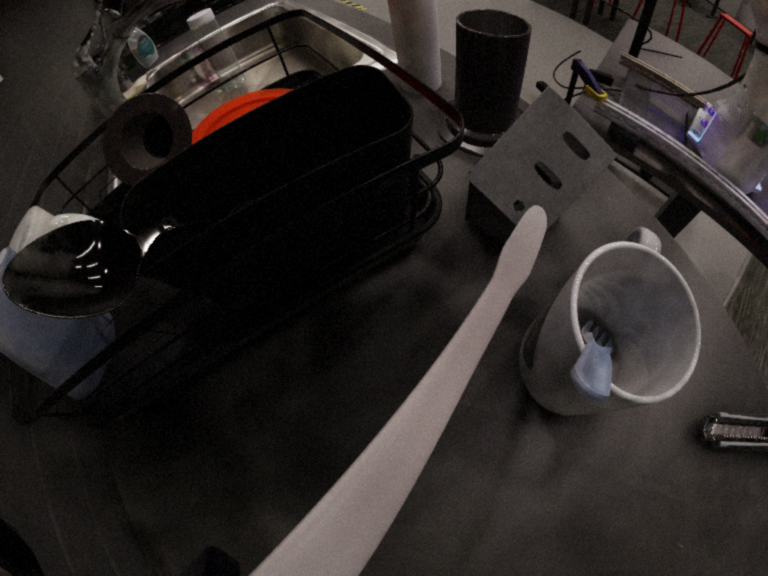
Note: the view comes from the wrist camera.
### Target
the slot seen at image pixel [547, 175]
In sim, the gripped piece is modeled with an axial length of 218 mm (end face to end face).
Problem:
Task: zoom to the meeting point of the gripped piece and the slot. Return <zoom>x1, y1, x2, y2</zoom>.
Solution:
<zoom>480, 130, 630, 280</zoom>
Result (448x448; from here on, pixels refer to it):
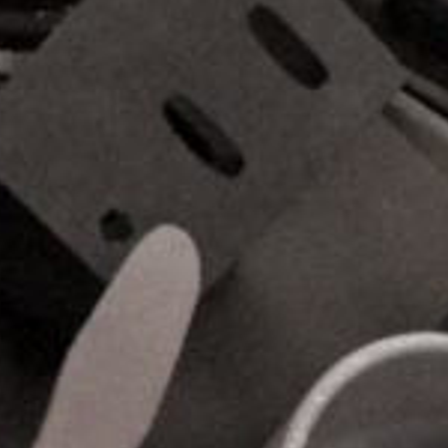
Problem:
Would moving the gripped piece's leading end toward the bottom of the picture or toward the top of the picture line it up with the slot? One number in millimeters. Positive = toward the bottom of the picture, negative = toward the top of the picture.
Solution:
-18.3
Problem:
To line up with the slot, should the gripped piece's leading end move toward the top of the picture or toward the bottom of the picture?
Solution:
up
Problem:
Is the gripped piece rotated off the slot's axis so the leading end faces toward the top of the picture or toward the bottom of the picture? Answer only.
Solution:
up
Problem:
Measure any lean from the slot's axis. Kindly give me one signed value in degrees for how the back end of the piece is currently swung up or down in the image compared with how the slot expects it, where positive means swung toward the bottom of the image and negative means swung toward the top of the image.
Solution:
+14°
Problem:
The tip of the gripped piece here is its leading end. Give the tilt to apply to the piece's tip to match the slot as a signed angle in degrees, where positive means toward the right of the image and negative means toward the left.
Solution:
-16°
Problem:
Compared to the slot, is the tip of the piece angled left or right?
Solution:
Right.
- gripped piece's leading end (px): [184, 236]
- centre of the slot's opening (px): [203, 136]
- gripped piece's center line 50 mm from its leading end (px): [129, 353]
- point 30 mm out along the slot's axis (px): [233, 142]
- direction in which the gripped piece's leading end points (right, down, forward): [0.54, -0.51, 0.67]
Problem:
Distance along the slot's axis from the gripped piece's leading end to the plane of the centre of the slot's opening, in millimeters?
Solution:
Can't tell exactly when looking along the axis: roughly 0 to 19 mm. A side view would settle it.
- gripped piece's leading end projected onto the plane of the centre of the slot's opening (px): [175, 229]
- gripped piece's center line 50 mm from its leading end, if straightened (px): [237, 283]
